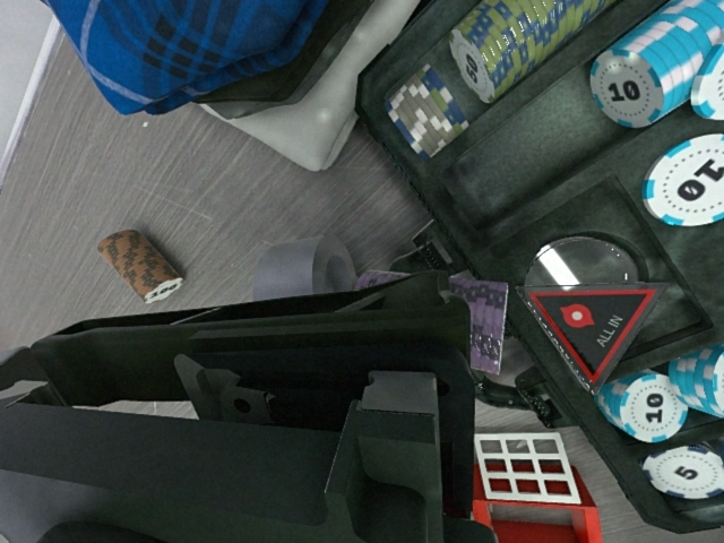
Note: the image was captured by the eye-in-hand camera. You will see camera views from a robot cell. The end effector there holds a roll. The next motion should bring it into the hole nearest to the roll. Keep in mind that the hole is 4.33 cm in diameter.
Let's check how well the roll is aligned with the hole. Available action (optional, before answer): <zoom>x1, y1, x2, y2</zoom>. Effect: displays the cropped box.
<zoom>250, 190, 540, 480</zoom>
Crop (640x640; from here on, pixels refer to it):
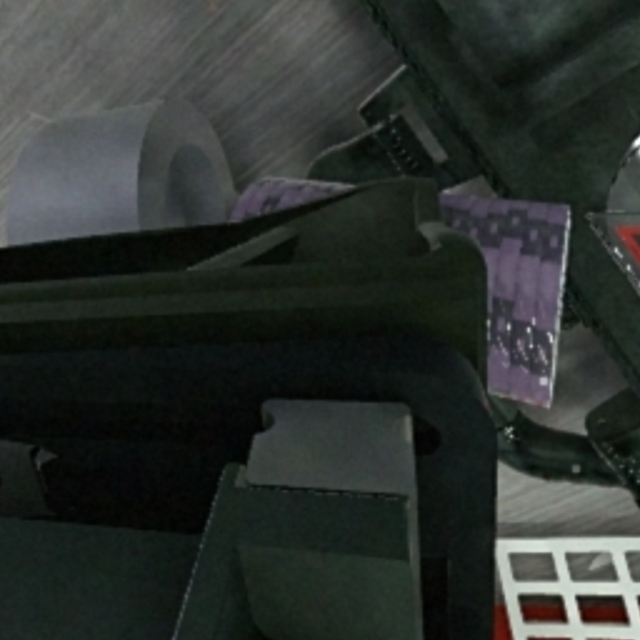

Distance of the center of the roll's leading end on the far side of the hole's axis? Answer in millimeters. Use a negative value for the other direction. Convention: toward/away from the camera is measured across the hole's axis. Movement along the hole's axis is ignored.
-11.4

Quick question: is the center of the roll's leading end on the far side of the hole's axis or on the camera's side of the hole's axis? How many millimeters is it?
camera's side, 11.4 mm

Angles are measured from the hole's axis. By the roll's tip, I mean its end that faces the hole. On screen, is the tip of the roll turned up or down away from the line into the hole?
up

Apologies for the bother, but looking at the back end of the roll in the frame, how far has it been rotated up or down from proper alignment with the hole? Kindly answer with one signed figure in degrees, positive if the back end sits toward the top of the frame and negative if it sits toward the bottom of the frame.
-13°

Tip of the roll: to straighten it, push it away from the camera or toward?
Toward

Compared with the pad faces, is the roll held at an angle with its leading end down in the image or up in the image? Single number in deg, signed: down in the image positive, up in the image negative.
-1

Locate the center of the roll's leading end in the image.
(261, 254)

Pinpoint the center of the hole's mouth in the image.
(199, 219)

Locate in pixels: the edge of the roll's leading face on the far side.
(294, 251)

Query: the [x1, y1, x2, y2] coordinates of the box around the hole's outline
[165, 143, 227, 297]

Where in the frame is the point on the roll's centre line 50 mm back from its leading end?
(470, 288)

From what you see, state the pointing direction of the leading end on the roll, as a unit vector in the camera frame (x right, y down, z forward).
[-0.86, -0.08, 0.50]

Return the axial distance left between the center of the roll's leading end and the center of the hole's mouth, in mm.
20.4 mm

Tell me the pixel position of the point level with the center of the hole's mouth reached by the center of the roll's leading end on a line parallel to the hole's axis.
(187, 261)

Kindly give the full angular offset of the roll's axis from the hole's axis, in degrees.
17°
